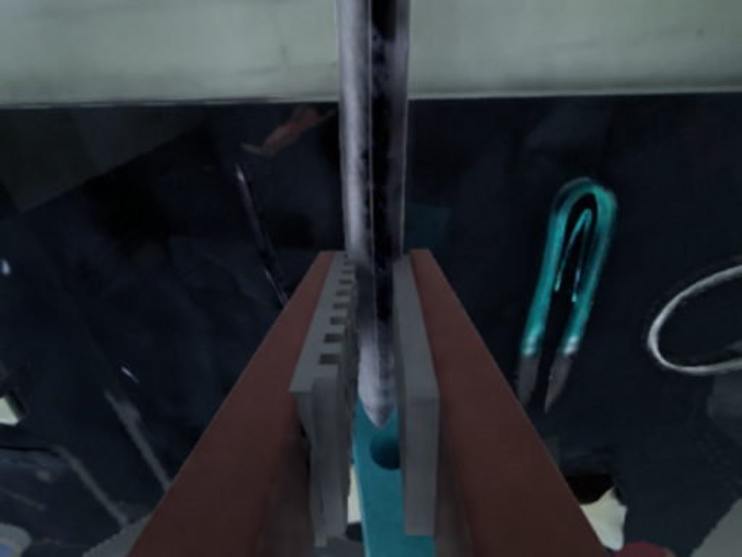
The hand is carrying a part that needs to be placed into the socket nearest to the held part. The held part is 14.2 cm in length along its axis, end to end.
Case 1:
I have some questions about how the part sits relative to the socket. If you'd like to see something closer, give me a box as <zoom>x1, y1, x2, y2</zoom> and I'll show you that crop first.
<zoom>290, 290, 490, 490</zoom>
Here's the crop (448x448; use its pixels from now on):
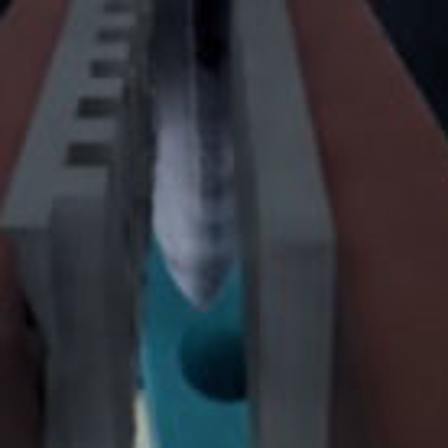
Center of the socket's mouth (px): [224, 355]
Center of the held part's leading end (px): [204, 305]
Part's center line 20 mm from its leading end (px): [200, 183]
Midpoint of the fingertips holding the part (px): [192, 19]
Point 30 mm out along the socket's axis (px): [226, 165]
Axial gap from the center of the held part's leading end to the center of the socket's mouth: 4.9 mm
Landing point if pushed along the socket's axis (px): [204, 331]
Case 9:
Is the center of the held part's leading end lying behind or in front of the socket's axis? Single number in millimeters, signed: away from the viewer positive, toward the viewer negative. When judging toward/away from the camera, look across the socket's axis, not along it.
+3.0
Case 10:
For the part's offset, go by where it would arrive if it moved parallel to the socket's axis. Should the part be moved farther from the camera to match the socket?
No
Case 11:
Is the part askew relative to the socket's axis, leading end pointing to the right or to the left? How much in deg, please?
1 degree right
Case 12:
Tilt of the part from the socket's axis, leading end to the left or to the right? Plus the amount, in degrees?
1 degree right
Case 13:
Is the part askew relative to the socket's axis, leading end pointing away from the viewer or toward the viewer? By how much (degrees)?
1 degree away
